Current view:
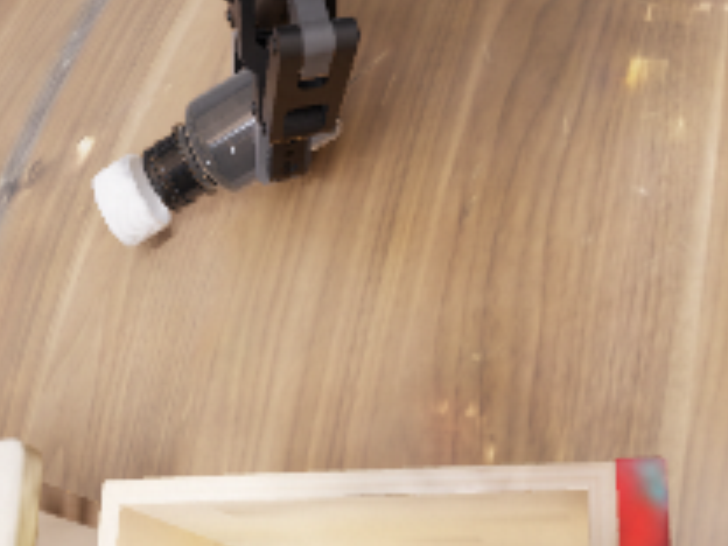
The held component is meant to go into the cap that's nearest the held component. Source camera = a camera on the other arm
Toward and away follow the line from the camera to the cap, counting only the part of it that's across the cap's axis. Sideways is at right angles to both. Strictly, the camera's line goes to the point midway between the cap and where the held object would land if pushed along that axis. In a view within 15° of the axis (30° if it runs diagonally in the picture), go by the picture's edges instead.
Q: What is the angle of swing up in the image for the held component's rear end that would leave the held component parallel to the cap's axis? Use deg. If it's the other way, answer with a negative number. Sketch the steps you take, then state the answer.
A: Leading end at (161, 181)
30 mm back along its center line: (218, 144)
If it were straight, that would be at (220, 146)
The difference has a component of 2.7 px up in the image
At about 2.24 px/mm, that's 2.7 / 2.24 = 1.2 mm
Its rear end leans asin(1.2 / 30) = 2° that way, so its leading end points down in the image
So: -2
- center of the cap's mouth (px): (149, 189)
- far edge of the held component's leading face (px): (170, 175)
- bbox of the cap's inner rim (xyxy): [129, 155, 168, 222]
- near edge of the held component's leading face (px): (150, 188)
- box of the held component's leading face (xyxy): [140, 150, 181, 213]
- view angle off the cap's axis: 75°
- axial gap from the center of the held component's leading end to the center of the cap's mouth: 5.5 mm
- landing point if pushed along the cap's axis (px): (150, 188)
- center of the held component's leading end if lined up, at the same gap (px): (159, 182)
